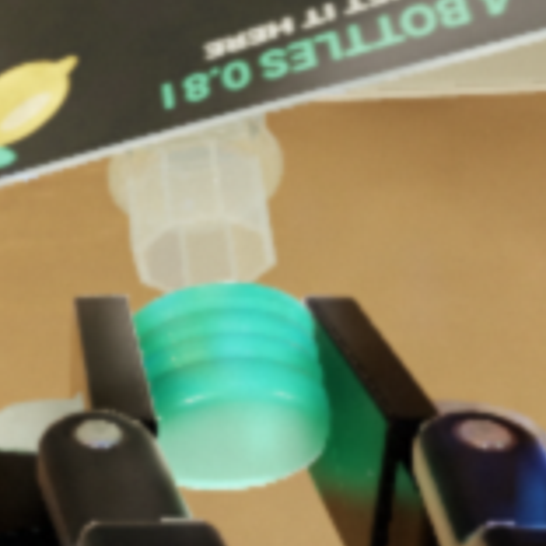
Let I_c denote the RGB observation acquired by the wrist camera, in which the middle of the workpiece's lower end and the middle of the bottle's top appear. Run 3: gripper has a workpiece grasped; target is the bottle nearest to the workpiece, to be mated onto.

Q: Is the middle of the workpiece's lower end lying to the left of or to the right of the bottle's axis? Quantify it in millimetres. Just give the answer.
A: right, 0.2 mm

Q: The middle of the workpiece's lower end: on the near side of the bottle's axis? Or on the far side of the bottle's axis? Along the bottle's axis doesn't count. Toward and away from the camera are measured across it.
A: near side

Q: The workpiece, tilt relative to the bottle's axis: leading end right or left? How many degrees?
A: left, 1.1°

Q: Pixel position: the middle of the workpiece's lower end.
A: [214, 335]

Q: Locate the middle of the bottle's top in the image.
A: [204, 257]

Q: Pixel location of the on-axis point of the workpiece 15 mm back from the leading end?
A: [228, 434]

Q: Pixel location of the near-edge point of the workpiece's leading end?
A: [208, 278]

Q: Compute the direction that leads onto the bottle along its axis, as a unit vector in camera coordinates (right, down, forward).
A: [0.02, -0.80, 0.60]

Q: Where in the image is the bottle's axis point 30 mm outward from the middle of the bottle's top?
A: [226, 446]

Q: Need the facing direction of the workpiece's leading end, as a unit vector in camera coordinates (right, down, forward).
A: [0.00, -0.79, 0.61]

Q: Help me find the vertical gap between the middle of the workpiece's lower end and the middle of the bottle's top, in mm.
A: 14.2 mm

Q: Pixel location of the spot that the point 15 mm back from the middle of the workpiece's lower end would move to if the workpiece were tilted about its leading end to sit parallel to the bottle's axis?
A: [226, 434]

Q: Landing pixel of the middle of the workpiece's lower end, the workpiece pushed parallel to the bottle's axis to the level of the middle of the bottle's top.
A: [204, 250]
